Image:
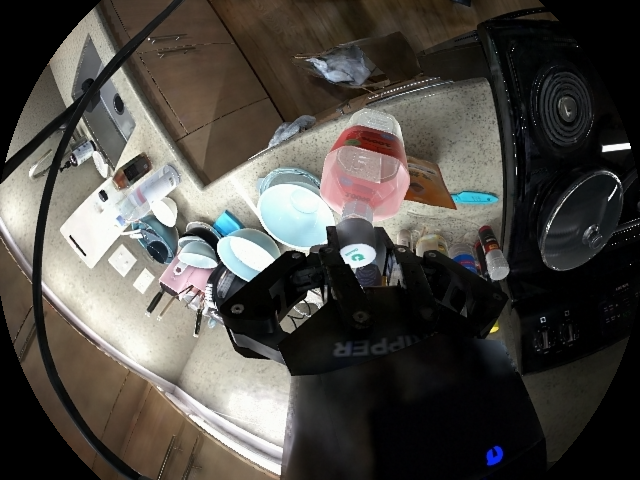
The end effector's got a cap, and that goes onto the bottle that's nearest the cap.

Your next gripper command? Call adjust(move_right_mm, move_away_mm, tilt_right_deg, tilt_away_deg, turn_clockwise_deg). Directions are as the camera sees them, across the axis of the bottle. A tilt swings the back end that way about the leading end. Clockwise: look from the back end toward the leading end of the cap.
adjust(-0.1, 0.1, -15, -4, 0)
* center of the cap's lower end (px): (353,232)
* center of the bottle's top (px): (354,226)
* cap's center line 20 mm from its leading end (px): (356,252)
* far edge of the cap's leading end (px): (350,246)
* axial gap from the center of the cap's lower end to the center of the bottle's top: 7.3 mm
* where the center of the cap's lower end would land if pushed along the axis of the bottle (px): (354,226)
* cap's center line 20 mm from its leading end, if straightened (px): (349,251)
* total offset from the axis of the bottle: 0.1 mm
